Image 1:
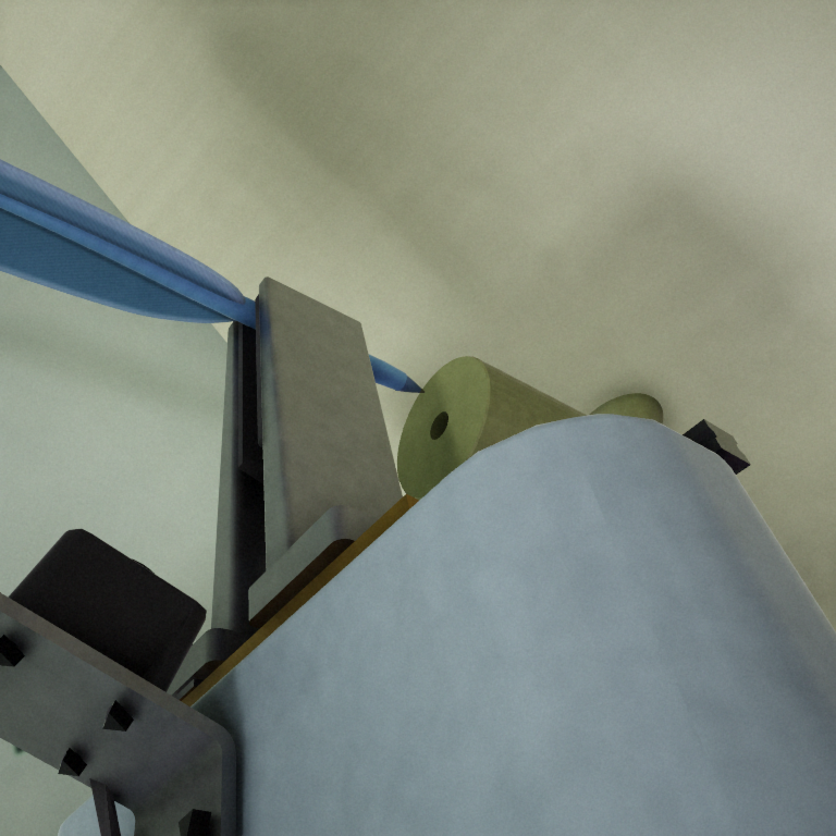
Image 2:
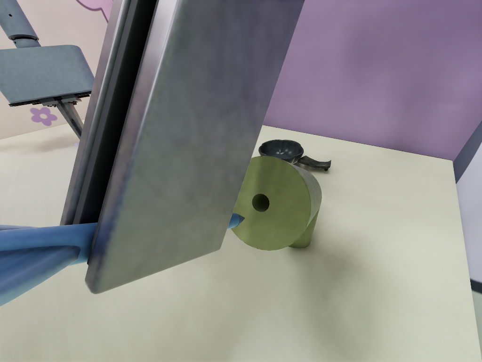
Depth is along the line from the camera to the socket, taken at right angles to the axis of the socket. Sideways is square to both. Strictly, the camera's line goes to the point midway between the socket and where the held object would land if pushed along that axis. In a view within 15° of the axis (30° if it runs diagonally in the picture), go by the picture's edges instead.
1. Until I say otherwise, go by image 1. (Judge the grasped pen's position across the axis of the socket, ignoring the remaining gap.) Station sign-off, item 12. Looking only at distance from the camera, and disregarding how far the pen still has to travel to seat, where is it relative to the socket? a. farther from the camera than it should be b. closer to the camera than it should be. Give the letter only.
a
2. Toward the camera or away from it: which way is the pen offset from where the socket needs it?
Away
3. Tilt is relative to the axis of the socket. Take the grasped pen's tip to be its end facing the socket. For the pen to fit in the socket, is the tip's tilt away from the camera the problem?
Yes
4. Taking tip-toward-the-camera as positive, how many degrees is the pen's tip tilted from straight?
-5 degrees
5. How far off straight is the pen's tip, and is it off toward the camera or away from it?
5°, away from the camera
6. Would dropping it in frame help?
Yes
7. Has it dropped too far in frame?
No
